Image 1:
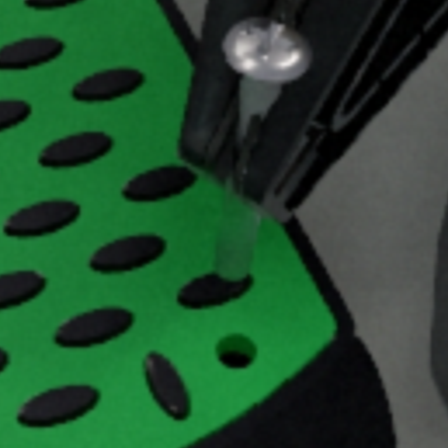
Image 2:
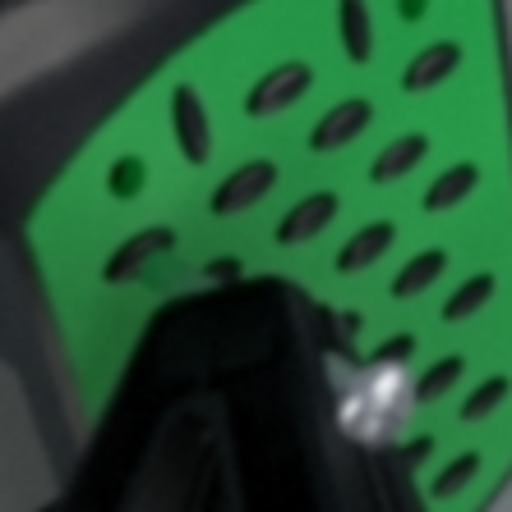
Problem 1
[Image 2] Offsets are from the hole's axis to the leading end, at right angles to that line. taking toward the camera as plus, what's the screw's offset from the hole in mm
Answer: -4 mm

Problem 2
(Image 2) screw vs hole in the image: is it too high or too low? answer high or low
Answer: low

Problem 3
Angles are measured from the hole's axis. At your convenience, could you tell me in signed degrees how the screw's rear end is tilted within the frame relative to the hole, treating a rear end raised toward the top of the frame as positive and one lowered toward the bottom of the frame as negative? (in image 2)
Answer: -5°

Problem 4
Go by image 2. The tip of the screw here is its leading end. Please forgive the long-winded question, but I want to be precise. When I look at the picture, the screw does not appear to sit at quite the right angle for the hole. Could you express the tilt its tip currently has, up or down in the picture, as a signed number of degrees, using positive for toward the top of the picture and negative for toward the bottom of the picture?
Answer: +5°
